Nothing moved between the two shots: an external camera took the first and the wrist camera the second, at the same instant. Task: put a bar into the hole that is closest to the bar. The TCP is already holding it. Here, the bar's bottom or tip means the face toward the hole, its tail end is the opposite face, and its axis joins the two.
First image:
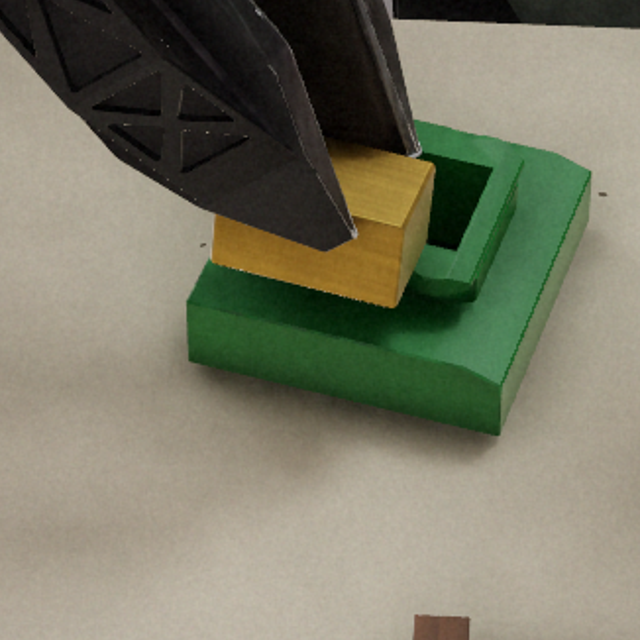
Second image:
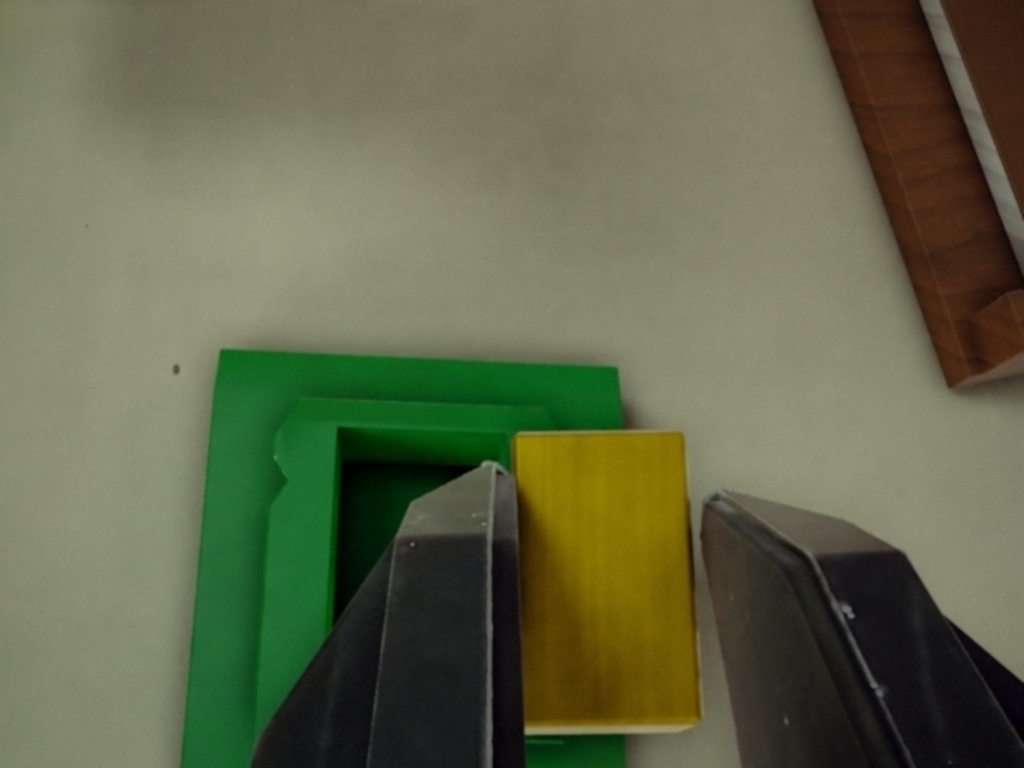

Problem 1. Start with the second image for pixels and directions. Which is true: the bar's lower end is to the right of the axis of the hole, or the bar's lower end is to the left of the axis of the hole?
Right
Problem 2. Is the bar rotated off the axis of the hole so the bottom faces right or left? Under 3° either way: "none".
Right
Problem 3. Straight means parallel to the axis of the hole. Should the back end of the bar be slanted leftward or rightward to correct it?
It should be slanted rightward.
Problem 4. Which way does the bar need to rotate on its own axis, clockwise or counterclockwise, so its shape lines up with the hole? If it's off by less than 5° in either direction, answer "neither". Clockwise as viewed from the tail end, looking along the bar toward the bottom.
neither
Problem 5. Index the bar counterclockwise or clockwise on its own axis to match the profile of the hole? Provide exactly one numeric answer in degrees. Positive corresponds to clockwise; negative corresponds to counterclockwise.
1
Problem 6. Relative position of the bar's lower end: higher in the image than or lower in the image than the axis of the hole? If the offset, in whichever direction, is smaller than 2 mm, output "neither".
Lower
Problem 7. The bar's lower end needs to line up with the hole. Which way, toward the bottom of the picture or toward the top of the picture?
Up
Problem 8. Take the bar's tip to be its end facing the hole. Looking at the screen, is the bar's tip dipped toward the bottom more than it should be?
Yes
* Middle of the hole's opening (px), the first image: (380, 187)
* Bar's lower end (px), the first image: (318, 254)
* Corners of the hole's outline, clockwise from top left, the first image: (305, 124), (494, 167), (457, 252), (264, 207)
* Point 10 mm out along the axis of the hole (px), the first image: (381, 134)
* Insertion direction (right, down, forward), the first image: [-0.03, 0.72, 0.69]
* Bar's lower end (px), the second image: (595, 596)
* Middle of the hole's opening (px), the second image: (417, 563)
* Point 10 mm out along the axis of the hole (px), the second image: (420, 549)
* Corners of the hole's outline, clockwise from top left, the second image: (335, 425), (507, 432), (503, 708), (319, 705)
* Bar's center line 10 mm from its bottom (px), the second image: (601, 579)
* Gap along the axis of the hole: 2.4 mm
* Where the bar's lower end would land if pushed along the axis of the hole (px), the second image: (591, 598)
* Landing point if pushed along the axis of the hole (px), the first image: (318, 267)
